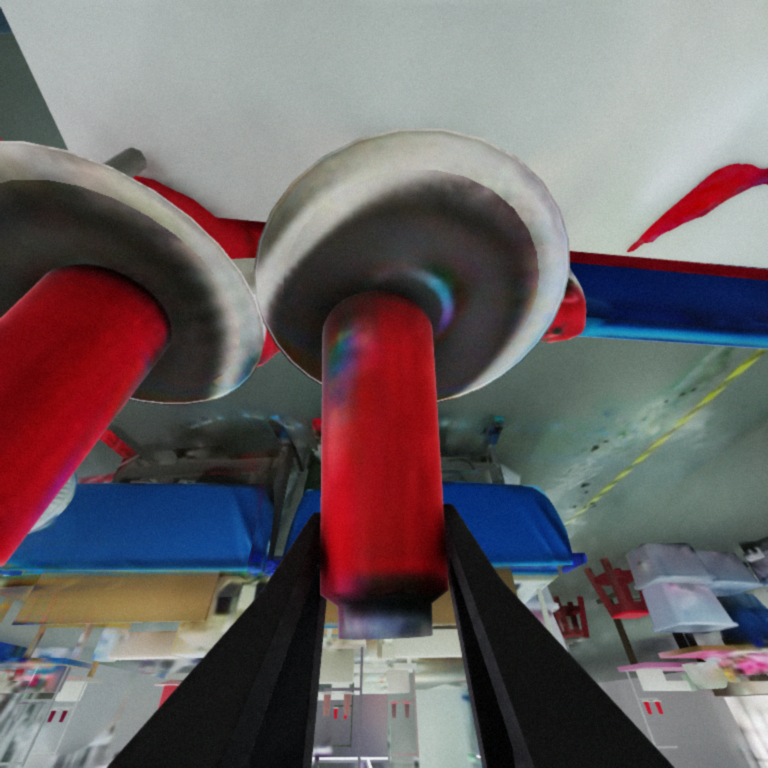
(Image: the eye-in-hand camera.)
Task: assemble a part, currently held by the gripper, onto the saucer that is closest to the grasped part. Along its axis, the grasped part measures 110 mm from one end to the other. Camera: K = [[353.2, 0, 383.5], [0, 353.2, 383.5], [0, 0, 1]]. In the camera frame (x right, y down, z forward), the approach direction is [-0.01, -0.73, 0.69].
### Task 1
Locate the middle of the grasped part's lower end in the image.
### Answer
(377, 329)
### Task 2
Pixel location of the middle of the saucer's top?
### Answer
(409, 308)
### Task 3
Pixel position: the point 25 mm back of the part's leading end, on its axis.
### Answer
(378, 376)
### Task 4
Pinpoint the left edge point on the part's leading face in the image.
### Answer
(326, 332)
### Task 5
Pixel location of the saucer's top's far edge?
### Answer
(410, 404)
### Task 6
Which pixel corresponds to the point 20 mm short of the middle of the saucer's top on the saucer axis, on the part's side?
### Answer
(412, 337)
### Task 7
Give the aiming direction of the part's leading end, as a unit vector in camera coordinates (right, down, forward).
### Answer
[-0.03, -0.83, 0.55]
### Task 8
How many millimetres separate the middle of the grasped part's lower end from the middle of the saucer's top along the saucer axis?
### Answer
7 mm
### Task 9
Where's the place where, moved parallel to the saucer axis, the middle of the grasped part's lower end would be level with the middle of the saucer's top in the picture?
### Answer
(377, 319)
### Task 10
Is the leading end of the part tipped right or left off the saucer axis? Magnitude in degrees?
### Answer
1 deg left
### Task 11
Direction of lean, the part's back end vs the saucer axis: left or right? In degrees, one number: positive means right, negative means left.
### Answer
1
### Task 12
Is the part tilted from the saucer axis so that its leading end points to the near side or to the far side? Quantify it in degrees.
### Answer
10 deg to the near side
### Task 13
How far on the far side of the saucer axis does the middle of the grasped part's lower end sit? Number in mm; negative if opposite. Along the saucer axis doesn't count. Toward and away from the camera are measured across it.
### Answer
5
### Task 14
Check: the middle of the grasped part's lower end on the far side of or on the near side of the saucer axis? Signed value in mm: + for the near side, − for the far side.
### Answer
-5
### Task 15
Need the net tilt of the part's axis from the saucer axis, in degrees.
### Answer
10
